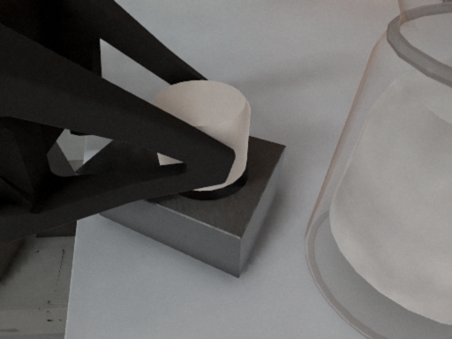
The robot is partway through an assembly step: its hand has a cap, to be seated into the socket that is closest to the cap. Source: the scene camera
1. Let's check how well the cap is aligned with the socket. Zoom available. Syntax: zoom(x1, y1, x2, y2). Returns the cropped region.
zoom(40, 70, 300, 330)
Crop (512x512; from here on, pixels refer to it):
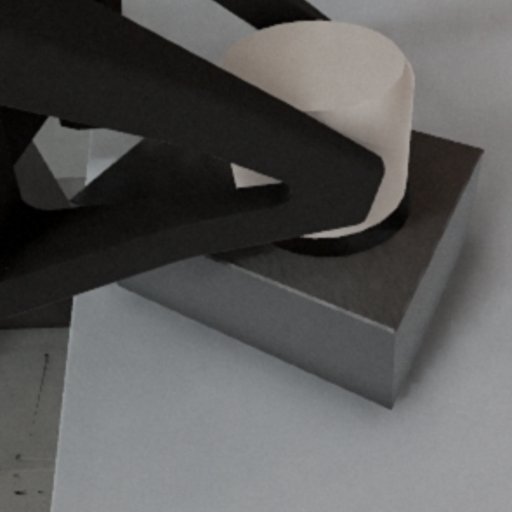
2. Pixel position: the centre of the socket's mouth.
(327,193)
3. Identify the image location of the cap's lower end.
(321,177)
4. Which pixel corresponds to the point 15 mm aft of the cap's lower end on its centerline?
(316,122)
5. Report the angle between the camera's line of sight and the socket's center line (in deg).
45
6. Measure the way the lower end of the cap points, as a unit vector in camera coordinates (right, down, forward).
[0.01, 0.72, 0.70]
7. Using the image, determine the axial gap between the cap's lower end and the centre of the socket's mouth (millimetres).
14.0
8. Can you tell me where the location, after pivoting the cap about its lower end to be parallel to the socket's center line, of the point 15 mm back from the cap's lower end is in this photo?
(316,123)
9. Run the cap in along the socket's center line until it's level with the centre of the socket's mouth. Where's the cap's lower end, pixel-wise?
(326,219)
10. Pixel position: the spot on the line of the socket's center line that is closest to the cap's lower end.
(323,150)
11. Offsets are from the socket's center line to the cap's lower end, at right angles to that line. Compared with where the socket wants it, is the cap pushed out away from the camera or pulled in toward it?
Pulled in
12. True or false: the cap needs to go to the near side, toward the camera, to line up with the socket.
False
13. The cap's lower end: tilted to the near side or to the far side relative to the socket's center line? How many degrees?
1 deg to the near side
